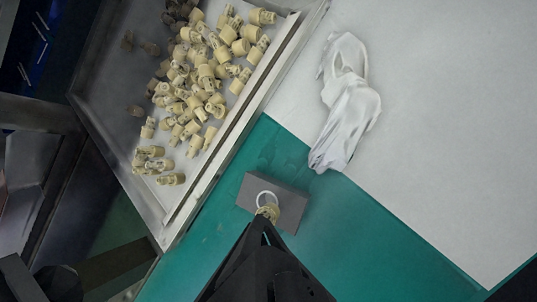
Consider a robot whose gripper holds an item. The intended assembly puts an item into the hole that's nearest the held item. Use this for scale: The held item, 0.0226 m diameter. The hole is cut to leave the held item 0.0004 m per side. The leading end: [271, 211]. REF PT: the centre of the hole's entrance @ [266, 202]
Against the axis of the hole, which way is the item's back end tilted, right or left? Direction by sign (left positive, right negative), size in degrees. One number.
-3
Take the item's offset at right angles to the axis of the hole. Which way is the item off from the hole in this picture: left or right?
right
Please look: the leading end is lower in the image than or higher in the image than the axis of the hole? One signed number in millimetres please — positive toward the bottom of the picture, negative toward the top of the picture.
6
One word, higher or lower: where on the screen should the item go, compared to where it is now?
higher
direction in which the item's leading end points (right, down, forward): [0.31, 0.00, 0.95]
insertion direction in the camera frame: [0.36, 0.04, 0.93]
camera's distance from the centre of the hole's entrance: 21.0 cm
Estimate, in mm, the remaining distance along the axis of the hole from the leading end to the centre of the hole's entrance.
Hard to tell at this size: roughly 3 to 25 mm. A closer look would help.
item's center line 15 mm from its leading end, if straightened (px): [266, 215]
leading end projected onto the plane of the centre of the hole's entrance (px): [274, 208]
